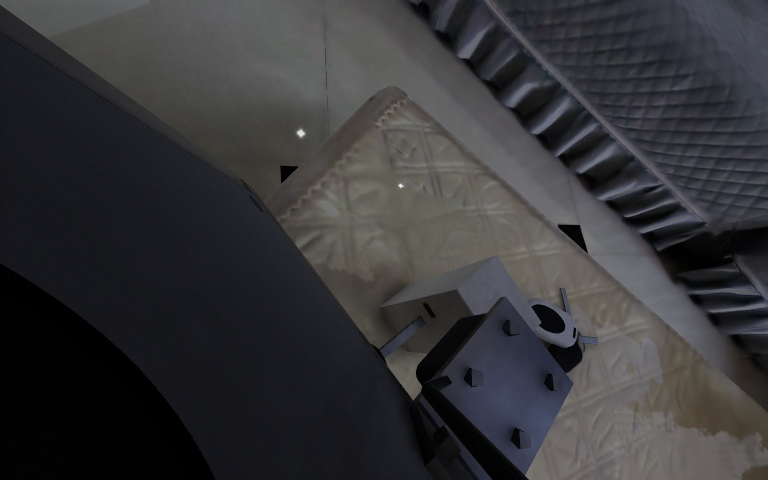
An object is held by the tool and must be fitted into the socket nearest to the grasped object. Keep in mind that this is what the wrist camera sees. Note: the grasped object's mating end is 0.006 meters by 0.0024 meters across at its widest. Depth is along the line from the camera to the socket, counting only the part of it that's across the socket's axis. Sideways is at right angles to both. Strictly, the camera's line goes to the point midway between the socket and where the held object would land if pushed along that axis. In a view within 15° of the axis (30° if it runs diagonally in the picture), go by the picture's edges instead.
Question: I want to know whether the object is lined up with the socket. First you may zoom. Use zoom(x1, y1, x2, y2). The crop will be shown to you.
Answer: zoom(360, 280, 460, 380)
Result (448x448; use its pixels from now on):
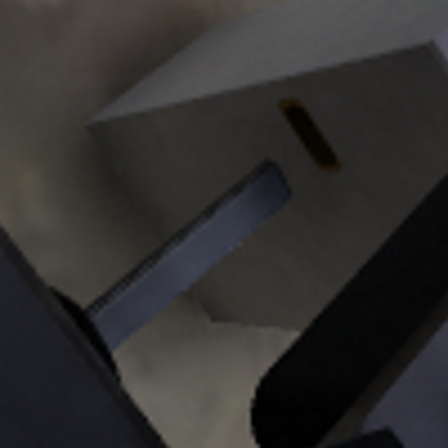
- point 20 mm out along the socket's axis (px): (193, 232)
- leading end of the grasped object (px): (281, 175)

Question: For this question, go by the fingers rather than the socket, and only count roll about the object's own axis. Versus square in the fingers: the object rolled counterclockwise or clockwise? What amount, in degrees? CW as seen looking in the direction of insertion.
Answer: Unclear from this view: somewhere between 34° clockwise and 9° counterclockwise. A closer look or another angle would help.

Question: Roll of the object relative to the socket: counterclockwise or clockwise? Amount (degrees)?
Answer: Unclear from this view: probably between 23° clockwise and 20° counterclockwise. A closer look or another angle would help.

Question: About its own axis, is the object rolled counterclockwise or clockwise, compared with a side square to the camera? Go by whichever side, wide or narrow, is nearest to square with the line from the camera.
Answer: clockwise
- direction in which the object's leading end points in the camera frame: [0.77, -0.51, 0.38]
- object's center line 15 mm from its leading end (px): (192, 251)

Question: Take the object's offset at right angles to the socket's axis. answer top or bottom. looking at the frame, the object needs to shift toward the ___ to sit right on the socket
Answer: top

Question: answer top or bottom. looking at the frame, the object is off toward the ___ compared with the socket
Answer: bottom
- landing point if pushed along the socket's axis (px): (308, 152)
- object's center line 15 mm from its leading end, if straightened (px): (194, 249)
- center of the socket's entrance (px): (309, 135)

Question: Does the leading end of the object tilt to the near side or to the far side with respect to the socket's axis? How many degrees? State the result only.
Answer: 5° to the near side
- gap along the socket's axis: 5 mm
